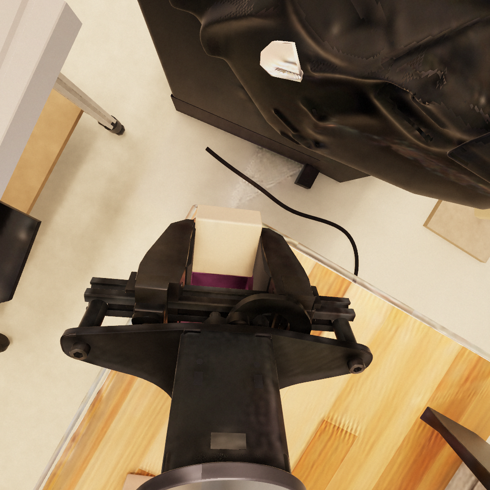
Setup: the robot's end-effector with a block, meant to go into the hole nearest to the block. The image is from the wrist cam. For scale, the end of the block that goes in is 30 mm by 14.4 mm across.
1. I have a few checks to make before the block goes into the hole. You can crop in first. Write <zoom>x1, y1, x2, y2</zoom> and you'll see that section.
<zoom>160, 170, 300, 310</zoom>
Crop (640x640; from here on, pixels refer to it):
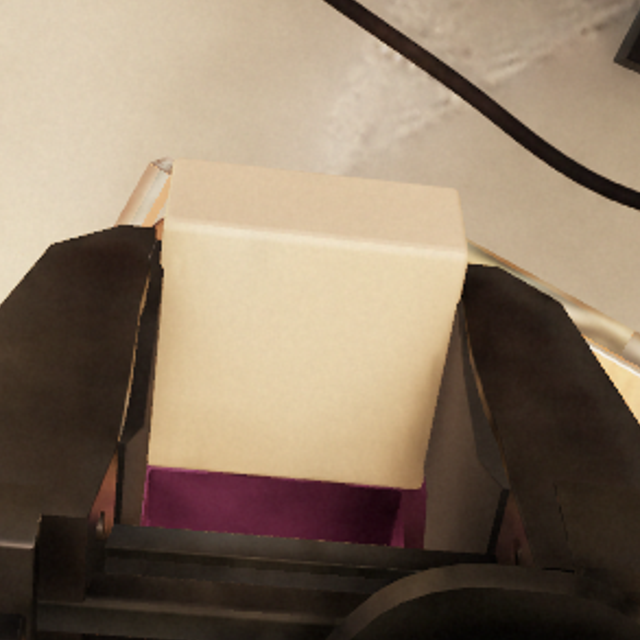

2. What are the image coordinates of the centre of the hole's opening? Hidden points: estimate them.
[274, 526]

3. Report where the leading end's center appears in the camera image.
[285, 441]

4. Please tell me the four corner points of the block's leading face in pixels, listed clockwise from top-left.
[155, 391], [414, 415], [421, 494], [144, 469]

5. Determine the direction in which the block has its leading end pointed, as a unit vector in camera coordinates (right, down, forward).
[-0.15, 0.82, 0.55]

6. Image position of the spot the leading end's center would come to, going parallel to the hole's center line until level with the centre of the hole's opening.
[273, 524]

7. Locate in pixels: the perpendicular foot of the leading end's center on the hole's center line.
[286, 443]

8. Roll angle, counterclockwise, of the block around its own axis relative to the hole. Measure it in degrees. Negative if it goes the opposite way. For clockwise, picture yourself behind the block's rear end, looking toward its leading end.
0

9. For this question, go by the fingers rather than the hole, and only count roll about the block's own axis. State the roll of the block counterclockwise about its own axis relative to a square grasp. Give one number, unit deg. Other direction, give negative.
0

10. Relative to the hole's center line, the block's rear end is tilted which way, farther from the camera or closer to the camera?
farther

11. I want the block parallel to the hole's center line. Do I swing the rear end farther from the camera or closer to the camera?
closer
